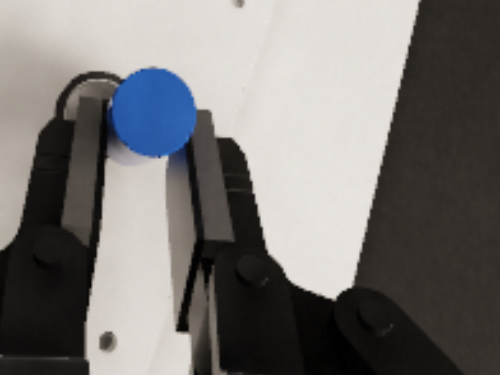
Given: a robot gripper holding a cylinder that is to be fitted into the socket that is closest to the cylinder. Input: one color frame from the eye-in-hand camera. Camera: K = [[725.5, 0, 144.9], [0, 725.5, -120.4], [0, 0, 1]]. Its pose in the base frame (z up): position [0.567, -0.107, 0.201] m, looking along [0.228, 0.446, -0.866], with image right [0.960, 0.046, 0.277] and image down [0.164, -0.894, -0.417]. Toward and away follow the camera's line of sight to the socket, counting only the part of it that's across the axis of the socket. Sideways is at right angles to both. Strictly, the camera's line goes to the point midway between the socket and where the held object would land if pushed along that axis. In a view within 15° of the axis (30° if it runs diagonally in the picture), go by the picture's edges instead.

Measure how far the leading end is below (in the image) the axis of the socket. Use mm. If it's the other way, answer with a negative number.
7.4
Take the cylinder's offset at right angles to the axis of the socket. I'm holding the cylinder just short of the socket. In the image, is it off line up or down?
down
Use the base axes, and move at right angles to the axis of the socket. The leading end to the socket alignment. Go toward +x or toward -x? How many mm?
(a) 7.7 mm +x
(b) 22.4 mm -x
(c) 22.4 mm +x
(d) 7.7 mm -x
d
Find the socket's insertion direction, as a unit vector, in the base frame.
[0.00, 0.00, -1.00]
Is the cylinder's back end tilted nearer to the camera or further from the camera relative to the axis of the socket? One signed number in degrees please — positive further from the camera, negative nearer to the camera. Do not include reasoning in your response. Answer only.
-10
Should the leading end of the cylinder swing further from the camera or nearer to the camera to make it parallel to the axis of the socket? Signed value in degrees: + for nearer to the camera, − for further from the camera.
10
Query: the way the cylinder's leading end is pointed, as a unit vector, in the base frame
[0.17, 0.05, -0.98]
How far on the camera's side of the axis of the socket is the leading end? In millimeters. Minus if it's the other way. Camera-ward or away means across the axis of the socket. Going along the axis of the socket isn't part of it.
-4.6
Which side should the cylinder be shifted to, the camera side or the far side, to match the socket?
The camera side, 4.6 mm.
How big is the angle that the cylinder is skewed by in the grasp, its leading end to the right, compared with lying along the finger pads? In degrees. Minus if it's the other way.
0
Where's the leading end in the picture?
[131, 132]
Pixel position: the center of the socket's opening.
[99, 114]
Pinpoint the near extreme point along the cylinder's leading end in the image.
[102, 147]
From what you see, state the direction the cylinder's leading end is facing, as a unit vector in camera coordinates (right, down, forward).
[-0.10, 0.40, 0.91]
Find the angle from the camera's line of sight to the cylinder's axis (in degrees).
6°
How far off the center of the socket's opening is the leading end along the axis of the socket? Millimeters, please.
Can't tell exactly when looking along the axis: about 0 to 11 mm. A side view would help.
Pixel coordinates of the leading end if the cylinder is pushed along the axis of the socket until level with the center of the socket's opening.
[127, 133]
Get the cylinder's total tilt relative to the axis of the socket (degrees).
10°
